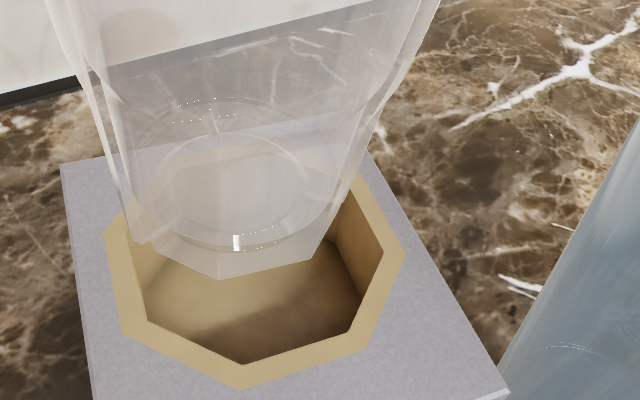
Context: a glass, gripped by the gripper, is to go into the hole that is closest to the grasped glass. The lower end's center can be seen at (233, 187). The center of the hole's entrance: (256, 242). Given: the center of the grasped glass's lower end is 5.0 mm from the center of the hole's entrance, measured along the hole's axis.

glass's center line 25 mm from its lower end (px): (236, 123)
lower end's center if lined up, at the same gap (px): (256, 232)
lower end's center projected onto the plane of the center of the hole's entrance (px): (233, 198)

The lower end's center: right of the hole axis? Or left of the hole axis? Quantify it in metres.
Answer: left, 0.007 m

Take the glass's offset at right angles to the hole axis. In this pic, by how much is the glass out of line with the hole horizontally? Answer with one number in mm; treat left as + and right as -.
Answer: +7 mm

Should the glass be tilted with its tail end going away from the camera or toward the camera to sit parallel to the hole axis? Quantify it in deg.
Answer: toward, 1°

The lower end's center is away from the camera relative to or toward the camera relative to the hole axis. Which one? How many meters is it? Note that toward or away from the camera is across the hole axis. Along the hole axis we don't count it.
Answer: away, 0.017 m
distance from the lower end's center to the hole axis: 0.018 m
